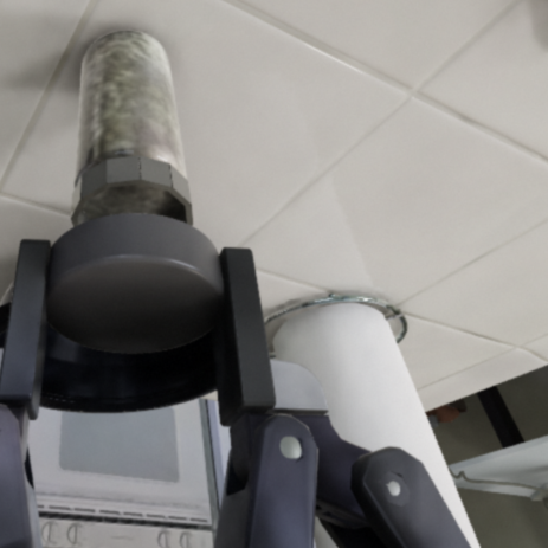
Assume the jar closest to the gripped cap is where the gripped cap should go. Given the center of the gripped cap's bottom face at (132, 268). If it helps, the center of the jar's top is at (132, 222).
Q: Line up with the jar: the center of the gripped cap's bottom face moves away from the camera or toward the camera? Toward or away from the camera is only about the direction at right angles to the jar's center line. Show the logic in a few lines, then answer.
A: Leading end at (132, 268), jar at (132, 222)
Gap along the axis ≈ 27.8 mm
Pushed straight on, it lands at (129, 189)
Its miss has a component of 33.2 px toward the camera
Scale that way ≈ 2.06 px/mm
Offset = 33.2 / 2.06 = 16.1 mm
Answer: Away

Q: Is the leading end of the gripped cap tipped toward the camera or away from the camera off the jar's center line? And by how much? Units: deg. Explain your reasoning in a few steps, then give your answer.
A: Leading end at (132, 268)
10 mm back along its center line: (133, 302)
If it were straight, that would be at (134, 302)
The difference has a component of 0.3 px toward the camera
At about 2.04 px/mm, that's 0.3 / 2.04 = 0.1 mm
Its rear end leans asin(0.1 / 10) = 1° that way, so its leading end points away from the camera
Answer: Away, 1 degree
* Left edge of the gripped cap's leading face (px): (46, 270)
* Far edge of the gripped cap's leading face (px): (134, 312)
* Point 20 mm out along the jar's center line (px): (134, 275)
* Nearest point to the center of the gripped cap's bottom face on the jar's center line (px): (135, 299)
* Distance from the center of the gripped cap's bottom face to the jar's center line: 16.1 mm
